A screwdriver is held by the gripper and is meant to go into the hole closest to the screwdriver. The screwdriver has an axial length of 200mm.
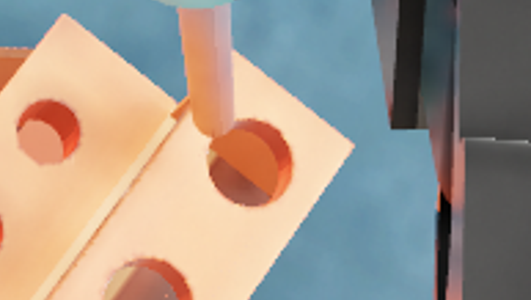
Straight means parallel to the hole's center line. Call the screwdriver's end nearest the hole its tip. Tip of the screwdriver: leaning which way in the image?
Right
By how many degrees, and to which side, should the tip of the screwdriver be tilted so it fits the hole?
14.9° to the left
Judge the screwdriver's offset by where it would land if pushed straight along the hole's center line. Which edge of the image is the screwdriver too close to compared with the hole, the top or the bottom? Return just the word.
top
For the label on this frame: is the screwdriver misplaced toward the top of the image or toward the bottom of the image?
Top
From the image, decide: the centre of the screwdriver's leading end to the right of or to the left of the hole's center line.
Left
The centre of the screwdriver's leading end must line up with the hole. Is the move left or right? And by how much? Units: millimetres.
8.0 mm right
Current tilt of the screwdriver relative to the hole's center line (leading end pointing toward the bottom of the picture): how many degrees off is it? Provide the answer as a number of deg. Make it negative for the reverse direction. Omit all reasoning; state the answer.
0.6
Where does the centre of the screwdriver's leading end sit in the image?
(215, 130)
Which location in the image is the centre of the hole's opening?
(250, 162)
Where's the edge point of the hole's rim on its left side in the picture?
(207, 160)
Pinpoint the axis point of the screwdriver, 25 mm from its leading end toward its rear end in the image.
(211, 87)
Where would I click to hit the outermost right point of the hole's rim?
(292, 164)
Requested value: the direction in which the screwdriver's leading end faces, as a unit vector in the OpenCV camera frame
[0.05, 0.39, 0.92]
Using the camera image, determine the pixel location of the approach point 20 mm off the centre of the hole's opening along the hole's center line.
(287, 133)
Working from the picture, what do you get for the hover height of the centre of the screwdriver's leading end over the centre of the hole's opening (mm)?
11.4
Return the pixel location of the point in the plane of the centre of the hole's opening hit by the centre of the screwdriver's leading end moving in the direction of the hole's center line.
(195, 146)
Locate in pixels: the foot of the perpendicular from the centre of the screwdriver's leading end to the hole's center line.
(271, 146)
